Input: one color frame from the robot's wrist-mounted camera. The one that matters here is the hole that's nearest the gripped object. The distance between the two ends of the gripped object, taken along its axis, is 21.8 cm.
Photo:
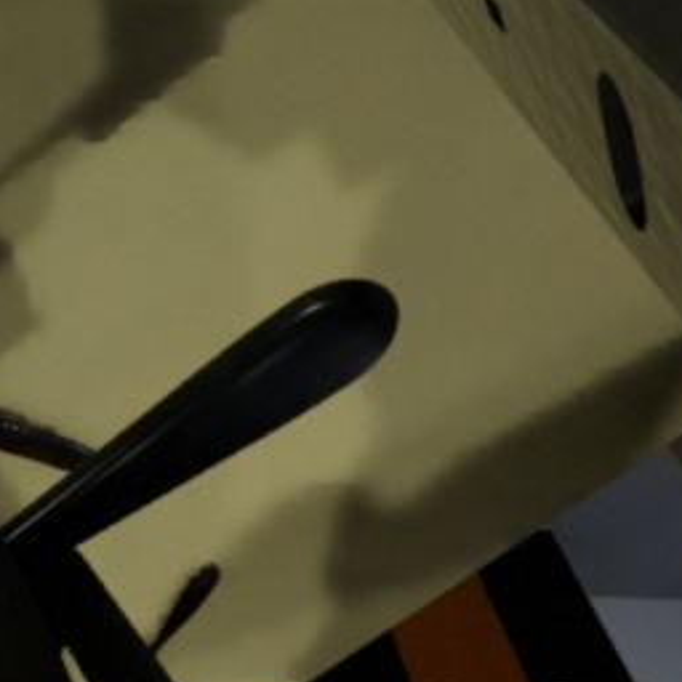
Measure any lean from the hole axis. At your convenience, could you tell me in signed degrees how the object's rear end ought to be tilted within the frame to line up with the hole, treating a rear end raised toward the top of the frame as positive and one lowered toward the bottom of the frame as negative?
+4.5°
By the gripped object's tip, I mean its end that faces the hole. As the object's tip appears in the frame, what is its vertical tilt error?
Tip tilted up
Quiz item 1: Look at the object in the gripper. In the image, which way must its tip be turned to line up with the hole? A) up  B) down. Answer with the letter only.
B
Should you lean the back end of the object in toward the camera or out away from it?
away
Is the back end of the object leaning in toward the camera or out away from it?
toward
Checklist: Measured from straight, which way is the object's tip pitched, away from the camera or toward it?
The tip is pitched 5.2° away from the camera.
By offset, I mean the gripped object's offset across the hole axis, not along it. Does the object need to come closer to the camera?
Yes.
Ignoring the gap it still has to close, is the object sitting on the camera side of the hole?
No
